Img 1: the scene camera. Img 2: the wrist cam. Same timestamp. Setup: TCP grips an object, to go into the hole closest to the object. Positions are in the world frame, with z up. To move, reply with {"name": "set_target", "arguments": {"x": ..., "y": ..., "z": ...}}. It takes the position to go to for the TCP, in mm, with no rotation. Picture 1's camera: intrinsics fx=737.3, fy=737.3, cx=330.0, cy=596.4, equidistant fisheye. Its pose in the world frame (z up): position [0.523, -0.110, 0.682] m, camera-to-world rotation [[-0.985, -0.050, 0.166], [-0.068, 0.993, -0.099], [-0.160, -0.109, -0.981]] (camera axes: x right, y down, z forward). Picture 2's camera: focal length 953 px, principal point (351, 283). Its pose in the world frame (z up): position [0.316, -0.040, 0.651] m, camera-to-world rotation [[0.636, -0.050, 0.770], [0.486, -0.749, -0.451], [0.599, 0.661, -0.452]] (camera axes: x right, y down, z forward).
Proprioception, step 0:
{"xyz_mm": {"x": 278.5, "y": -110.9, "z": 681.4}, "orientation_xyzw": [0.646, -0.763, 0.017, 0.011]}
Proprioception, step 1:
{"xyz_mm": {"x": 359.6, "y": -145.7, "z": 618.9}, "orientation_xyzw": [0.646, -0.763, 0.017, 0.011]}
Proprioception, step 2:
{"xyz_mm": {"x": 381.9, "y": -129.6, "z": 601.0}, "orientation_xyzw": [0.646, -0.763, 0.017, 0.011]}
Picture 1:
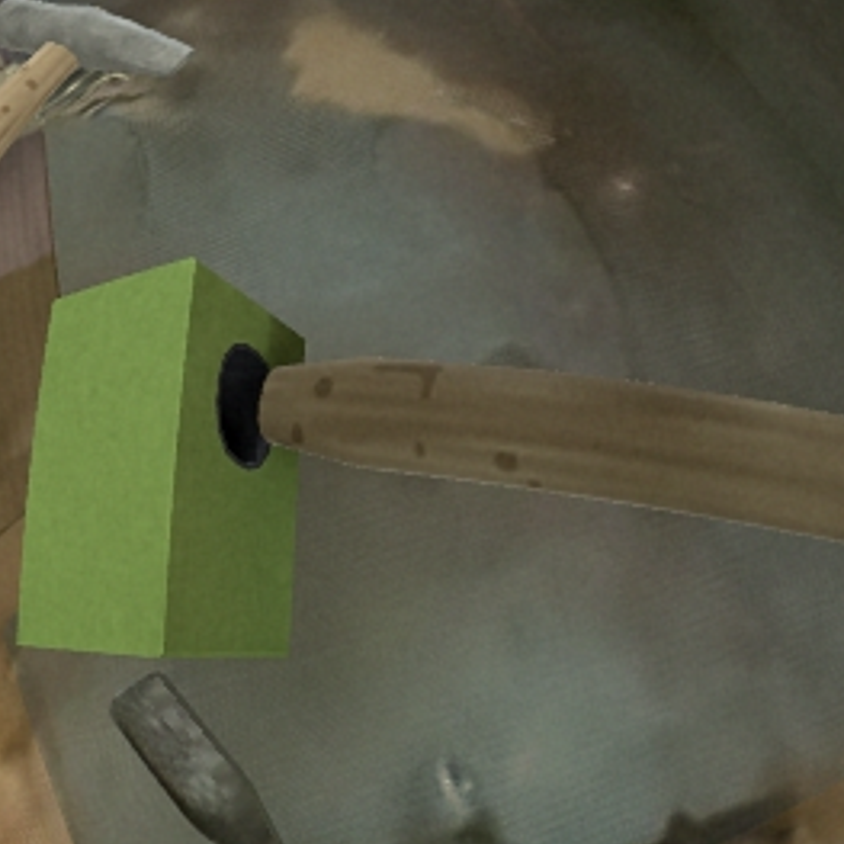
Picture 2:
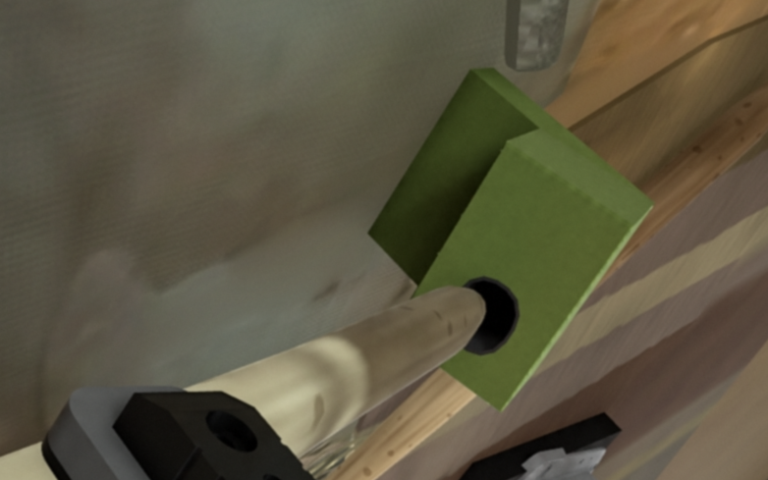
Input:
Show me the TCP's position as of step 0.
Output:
{"x": 278.5, "y": -110.9, "z": 681.4}
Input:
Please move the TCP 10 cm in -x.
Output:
{"name": "set_target", "arguments": {"x": 281.9, "y": -129.6, "z": 601.0}}
